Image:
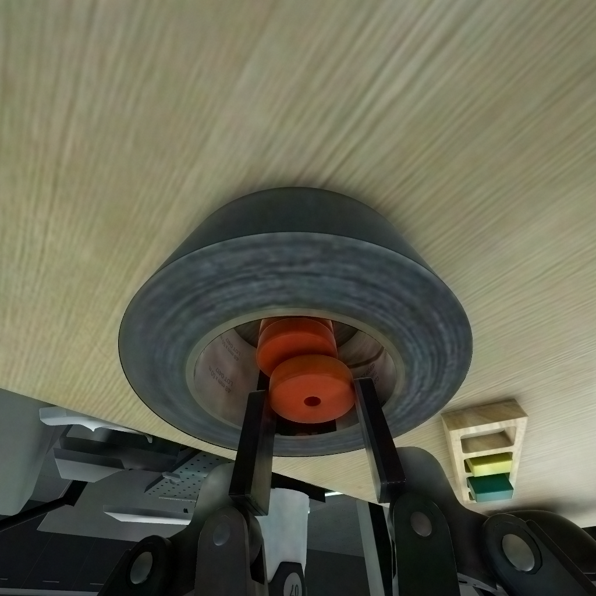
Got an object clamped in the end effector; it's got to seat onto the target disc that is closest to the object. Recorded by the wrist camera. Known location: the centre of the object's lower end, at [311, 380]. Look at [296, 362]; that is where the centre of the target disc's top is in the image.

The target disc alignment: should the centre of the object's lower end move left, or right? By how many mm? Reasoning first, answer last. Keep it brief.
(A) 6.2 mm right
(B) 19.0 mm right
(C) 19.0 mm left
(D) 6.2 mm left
Leading end at [311, 380], target disc at [296, 362]
Gap along the axis ≈ 4.6 mm
Pushed straight on, it lands at [310, 372]
Its miss has a component of 13.4 px right
Scale that way ≈ 2.17 px/mm
Offset = 13.4 / 2.17 = 6.2 mm
Answer: D

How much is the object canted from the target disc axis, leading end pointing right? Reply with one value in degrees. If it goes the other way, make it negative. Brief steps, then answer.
Leading end at [311, 380]
10 mm back along its center line: [312, 400]
If it were straight, that would be at [312, 401]
The difference has a component of 0.2 px right
At about 2.38 px/mm, that's 0.2 / 2.38 = 0.1 mm
Its tail end leans asin(0.1 / 10) = 1° that way, so its leading end points left
Answer: -1

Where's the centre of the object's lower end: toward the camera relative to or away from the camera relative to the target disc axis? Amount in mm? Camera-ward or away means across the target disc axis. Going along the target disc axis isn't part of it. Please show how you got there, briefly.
Leading end at [311, 380], target disc at [296, 362]
Gap along the axis ≈ 4.6 mm
Pushed straight on, it lands at [310, 372]
Its miss has a component of 10.2 px away from the camera
Scale that way ≈ 1.37 px/mm
Offset = 10.2 / 1.37 = 7.4 mm
Answer: Away, 7.4 mm
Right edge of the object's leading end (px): [351, 379]
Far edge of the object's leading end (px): [311, 403]
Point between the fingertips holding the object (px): [312, 391]
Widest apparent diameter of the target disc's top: 82 px
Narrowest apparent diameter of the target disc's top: 52 px
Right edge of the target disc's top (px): [338, 361]
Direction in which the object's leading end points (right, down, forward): [-0.01, -0.57, 0.82]
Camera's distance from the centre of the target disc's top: 11.2 cm
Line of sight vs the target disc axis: 52°
